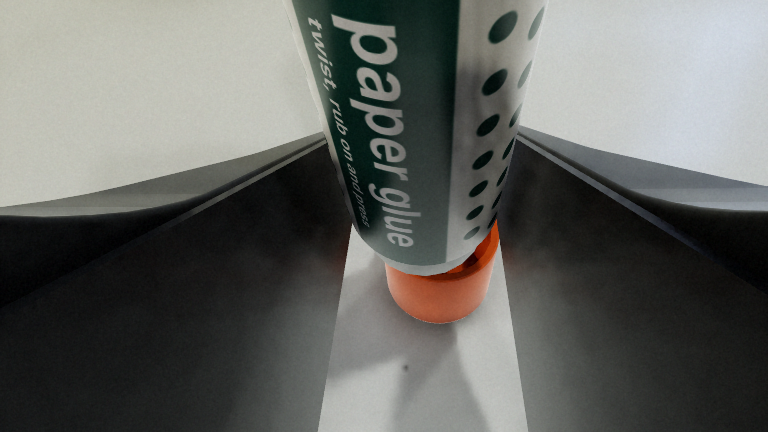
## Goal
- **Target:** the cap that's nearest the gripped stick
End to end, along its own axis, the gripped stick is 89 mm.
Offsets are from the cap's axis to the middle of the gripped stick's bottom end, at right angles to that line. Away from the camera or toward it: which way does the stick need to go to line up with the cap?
away
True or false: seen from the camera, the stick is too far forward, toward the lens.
True
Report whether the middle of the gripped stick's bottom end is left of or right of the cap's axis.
left
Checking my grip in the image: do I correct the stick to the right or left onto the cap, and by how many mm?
Right, 3.5 mm
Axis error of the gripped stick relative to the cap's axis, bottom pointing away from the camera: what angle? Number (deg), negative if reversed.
7.6
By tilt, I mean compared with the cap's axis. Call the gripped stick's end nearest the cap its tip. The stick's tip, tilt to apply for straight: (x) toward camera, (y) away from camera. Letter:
x
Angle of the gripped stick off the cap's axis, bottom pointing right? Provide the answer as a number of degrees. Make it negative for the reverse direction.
0.7
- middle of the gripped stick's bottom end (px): (423, 220)
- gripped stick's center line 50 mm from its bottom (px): (416, 29)
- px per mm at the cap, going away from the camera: 3.5
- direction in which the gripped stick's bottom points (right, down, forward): [0.08, 0.45, 0.89]
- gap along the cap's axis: 21.5 mm
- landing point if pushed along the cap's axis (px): (423, 271)
